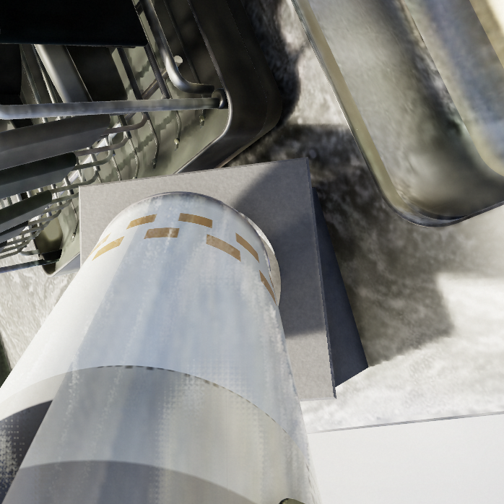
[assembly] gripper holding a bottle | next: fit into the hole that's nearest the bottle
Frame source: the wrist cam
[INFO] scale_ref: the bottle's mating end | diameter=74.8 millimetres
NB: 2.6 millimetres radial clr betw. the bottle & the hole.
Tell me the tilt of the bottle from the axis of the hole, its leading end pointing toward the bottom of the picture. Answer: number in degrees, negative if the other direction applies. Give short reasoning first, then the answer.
Leading end at (181, 278)
50 mm back along its center line: (170, 336)
If it were straight, that would be at (147, 259)
The difference has a component of 75.5 px toward the bottom of the picture
At about 3.03 px/mm, that's 75.5 / 3.03 = 24.9 mm
Its tail end leans asin(24.9 / 50) = 30° that way, so its leading end points toward the top of the picture
Answer: -30

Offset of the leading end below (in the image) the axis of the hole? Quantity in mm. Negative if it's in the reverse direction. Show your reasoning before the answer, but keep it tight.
Leading end at (181, 278), hole at (192, 284)
Gap along the axis ≈ 21.6 mm
Pushed straight in, it lands at (191, 283)
Its miss has a component of 0.8 px toward the top of the picture
Scale that way ≈ 2.18 px/mm
Offset = 0.8 / 2.18 = 0.4 mm
Answer: -0.4
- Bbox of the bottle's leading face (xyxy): [92, 191, 270, 356]
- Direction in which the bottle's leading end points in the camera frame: [0.01, -0.31, 0.95]
